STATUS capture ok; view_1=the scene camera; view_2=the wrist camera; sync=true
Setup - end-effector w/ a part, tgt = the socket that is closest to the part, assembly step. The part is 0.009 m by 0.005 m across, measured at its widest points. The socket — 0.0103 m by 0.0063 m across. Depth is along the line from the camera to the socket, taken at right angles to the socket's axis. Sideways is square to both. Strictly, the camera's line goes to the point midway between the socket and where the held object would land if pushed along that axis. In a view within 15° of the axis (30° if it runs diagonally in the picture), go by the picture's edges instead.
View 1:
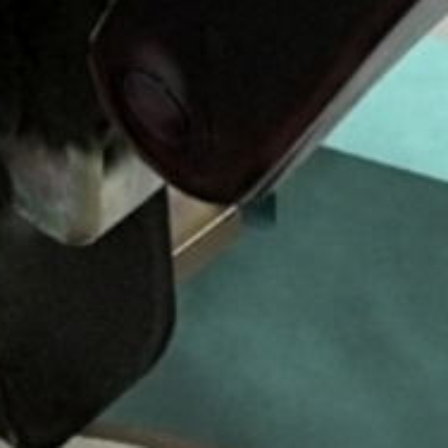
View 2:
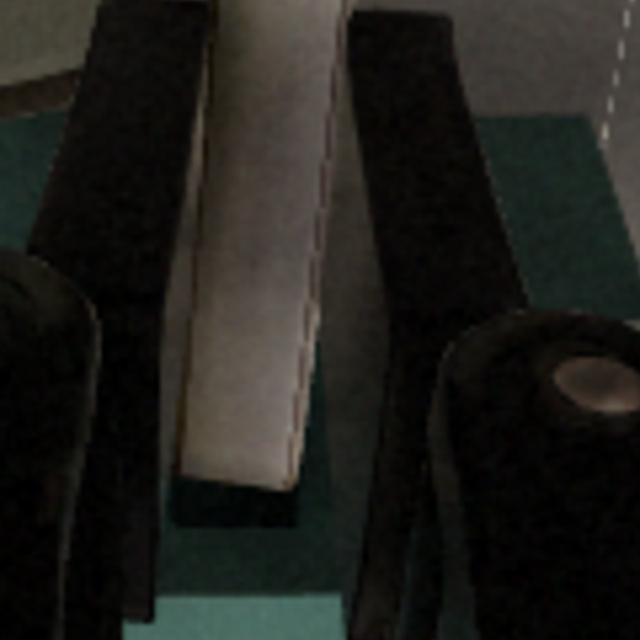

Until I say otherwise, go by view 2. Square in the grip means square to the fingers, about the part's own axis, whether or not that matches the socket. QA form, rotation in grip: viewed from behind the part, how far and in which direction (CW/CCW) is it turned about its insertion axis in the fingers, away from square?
6.1° CW
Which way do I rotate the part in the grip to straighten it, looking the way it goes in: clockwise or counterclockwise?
counterclockwise
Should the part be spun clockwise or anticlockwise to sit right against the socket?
anticlockwise
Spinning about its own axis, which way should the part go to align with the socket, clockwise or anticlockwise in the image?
It should go anticlockwise.
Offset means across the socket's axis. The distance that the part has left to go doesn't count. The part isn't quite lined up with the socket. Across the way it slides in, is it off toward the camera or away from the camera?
toward
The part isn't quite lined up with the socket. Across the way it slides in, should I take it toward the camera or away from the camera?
away
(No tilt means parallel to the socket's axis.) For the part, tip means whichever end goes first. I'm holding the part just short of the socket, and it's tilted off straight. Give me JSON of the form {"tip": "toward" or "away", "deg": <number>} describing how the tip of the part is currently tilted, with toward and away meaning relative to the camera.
{"tip": "toward", "deg": 7.6}
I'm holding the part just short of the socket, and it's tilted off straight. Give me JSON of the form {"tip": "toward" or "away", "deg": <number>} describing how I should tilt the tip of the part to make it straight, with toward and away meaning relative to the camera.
{"tip": "away", "deg": 7.6}
